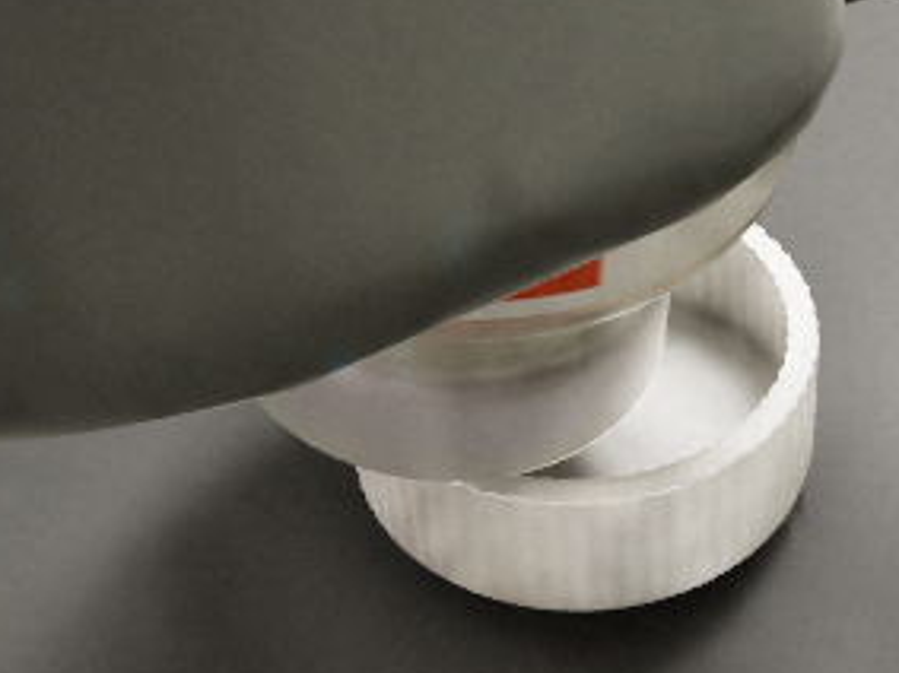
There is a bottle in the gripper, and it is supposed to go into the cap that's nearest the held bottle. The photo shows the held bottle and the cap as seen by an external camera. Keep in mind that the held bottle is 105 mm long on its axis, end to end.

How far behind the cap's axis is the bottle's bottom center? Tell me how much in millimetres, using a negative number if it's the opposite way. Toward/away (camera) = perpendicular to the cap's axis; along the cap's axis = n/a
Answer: -1

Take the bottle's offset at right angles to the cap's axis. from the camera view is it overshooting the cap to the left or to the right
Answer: to the left

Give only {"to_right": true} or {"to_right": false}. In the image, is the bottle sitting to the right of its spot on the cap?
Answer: {"to_right": false}

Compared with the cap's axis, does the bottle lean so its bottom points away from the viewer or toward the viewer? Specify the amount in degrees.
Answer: 4.7° away

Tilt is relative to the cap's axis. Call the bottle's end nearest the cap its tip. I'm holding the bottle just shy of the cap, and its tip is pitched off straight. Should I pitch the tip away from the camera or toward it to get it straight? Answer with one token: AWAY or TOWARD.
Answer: TOWARD
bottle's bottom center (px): [449, 311]
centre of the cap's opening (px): [580, 324]
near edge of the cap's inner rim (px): [599, 480]
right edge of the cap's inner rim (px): [789, 308]
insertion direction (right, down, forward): [-0.08, 0.64, 0.77]
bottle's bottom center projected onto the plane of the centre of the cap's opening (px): [452, 339]
